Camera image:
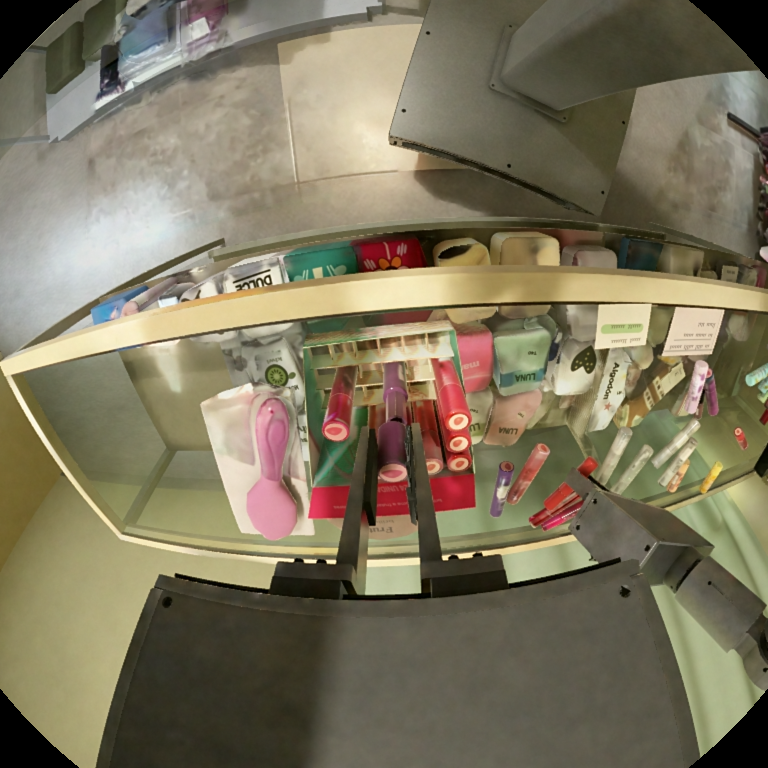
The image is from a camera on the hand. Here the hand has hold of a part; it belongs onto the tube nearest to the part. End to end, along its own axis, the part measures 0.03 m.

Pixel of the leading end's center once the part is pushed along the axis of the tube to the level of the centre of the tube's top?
(392, 416)

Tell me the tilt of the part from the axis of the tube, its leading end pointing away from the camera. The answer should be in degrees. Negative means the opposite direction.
-2

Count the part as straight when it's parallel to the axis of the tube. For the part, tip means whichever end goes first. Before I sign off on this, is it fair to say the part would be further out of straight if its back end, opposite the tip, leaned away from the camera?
Yes

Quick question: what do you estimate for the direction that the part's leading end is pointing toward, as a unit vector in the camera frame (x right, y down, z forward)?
[0.01, -0.58, 0.82]

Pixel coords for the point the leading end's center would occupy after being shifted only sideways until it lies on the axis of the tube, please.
(397, 439)

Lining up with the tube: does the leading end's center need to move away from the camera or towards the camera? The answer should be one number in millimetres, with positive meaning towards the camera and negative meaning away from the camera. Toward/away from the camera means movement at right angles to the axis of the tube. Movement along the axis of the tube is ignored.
-5.7

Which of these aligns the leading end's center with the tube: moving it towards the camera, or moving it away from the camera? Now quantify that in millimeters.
5.7 mm away

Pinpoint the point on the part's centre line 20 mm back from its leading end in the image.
(393, 458)

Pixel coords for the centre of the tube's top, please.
(396, 423)

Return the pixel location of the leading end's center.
(392, 431)

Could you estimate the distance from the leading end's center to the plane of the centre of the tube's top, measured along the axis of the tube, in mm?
14.2

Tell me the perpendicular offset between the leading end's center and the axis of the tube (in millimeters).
6.1
